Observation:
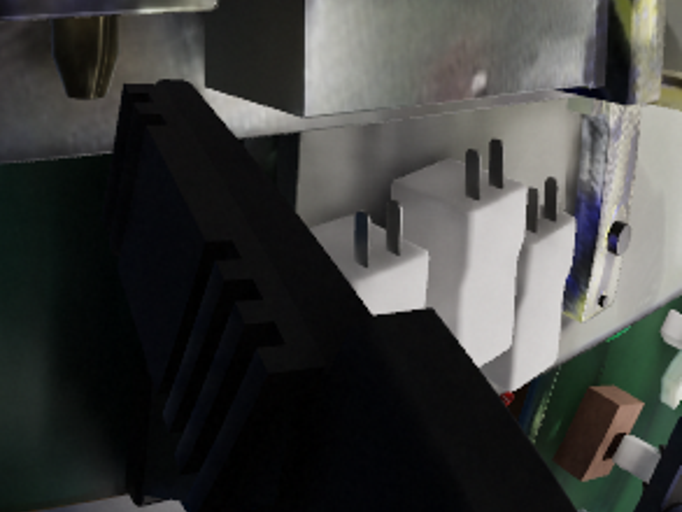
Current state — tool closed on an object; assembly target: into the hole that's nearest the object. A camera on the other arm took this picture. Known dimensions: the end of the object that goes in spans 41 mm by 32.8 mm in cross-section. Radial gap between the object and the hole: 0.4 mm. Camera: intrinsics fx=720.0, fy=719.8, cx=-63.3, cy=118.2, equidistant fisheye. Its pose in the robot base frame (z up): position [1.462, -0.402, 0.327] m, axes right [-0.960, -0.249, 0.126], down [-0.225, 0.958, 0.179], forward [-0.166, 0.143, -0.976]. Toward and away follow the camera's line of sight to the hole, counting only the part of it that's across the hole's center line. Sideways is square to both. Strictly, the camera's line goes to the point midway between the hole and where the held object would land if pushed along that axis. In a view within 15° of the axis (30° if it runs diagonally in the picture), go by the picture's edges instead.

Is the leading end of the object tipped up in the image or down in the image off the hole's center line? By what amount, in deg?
3° down
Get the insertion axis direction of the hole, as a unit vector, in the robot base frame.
[0.00, 0.00, -1.00]
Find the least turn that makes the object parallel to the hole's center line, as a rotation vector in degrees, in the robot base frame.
[-2, 2, 0]
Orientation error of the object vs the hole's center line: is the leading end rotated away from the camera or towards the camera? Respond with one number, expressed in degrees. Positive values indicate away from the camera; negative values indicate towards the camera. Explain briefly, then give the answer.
If it were straight, the object would be seen about 72° from end-on
It's seen about 74° from end-on
Its back end leans 74 - 72 = 2° away from the camera, so its leading end points towards the camera
Answer: -2
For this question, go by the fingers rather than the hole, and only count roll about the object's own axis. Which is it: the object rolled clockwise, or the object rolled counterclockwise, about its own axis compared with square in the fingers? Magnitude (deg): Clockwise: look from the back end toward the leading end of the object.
Can't tell exactly from this view: somewhere between 32° clockwise and 3° clockwise. I'd look again from closer, or from another side.
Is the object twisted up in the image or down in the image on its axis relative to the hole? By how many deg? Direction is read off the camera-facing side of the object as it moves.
Hard to tell from this view: somewhere between 15° up and 14° down. A closer look or another angle would help.
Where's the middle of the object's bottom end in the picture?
(622, 448)
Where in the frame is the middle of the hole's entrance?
(614, 446)
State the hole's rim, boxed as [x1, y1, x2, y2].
[600, 431, 627, 461]
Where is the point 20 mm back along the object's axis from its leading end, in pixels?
(635, 455)
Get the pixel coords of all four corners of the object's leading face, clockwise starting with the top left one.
(624, 434), (633, 435), (620, 461), (610, 461)
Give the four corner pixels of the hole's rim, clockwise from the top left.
(614, 434), (627, 431), (614, 458), (600, 461)
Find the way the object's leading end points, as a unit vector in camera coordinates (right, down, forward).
[-0.18, -0.15, 0.97]
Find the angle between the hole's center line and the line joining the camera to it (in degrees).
71
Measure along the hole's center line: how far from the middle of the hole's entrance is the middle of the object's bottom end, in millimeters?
Hard to tell from this far: probably 0 to 20 mm. A closer look would settle it.
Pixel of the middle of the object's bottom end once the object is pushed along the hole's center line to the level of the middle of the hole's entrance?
(616, 444)
